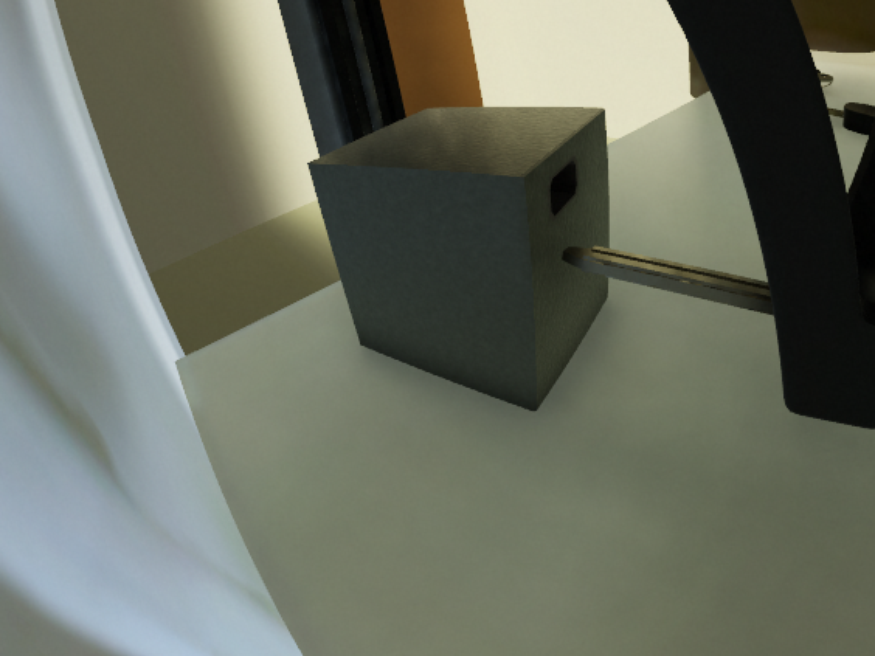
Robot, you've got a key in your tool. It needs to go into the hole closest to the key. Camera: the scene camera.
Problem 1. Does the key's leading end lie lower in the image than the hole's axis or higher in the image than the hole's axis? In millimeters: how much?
Lower, 11 mm

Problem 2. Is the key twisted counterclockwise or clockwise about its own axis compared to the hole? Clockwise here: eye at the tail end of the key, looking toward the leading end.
Clockwise

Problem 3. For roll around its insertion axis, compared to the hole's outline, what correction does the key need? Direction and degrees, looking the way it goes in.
Counterclockwise 14°

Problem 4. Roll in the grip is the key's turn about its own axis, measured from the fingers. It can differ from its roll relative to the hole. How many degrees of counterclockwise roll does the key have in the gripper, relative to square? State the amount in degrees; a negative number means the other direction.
-6

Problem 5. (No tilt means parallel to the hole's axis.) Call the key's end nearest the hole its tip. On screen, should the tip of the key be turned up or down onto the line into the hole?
down

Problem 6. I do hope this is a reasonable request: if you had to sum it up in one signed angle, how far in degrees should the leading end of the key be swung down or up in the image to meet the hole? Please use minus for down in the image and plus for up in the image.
-2°
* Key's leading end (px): [565, 253]
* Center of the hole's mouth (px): [564, 186]
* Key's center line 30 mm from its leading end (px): [744, 292]
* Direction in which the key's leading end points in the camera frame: [-0.73, -0.18, 0.66]
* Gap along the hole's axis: 2 mm
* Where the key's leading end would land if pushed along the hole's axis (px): [555, 251]
